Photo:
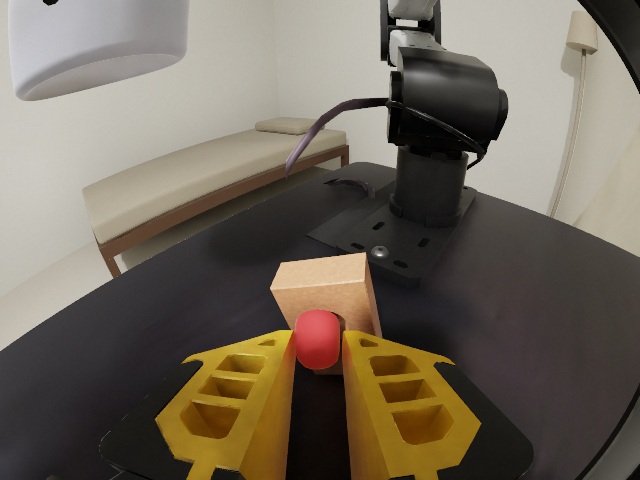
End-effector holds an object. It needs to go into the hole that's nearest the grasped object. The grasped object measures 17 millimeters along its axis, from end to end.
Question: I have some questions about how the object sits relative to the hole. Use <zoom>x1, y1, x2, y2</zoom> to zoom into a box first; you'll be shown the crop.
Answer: <zoom>250, 280, 370, 400</zoom>
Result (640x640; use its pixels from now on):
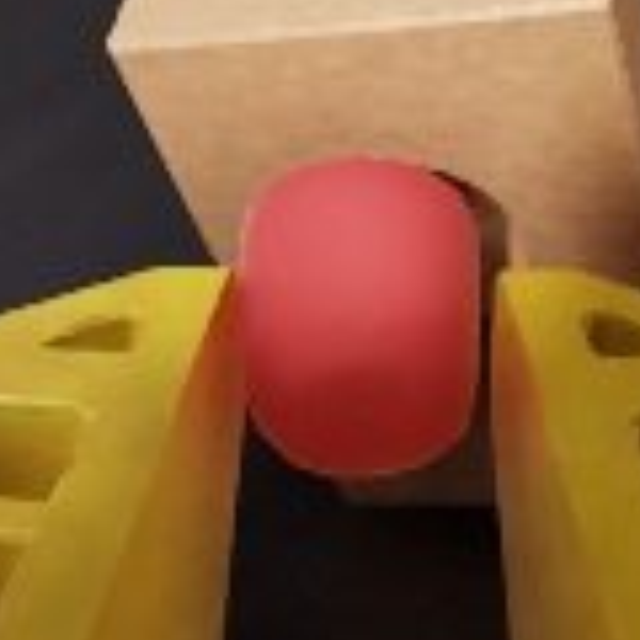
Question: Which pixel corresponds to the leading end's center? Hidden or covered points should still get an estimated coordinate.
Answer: (360, 233)
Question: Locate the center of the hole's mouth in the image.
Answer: (396, 250)
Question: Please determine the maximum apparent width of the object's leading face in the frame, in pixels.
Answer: 234
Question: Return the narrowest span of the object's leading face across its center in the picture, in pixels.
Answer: 157
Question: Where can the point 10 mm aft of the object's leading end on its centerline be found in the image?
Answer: (359, 346)
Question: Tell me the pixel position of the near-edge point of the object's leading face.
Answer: (375, 150)
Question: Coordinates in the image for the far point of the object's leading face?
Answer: (347, 308)
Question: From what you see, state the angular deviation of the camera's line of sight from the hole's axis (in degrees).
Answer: 52
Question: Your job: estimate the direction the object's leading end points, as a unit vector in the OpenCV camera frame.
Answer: [0.00, -0.50, 0.87]
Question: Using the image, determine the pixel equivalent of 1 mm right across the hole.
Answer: 14.0
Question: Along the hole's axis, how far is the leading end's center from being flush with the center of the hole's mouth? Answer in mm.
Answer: 2.1 mm
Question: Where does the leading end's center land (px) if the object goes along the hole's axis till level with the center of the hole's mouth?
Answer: (365, 211)
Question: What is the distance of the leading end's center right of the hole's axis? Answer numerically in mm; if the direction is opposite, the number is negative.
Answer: -2.7
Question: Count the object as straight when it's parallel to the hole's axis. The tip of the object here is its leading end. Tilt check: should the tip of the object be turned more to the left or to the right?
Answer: right
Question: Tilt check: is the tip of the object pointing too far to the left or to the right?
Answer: left
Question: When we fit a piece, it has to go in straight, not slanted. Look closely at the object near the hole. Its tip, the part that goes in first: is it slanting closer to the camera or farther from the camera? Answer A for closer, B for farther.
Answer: B
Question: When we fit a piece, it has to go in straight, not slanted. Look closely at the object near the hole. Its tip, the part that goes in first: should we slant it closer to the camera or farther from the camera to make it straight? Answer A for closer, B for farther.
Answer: A
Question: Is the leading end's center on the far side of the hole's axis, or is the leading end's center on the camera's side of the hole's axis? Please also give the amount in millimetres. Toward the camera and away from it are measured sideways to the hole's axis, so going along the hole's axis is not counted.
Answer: 3.7 mm to the camera's side
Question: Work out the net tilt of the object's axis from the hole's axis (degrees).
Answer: 10
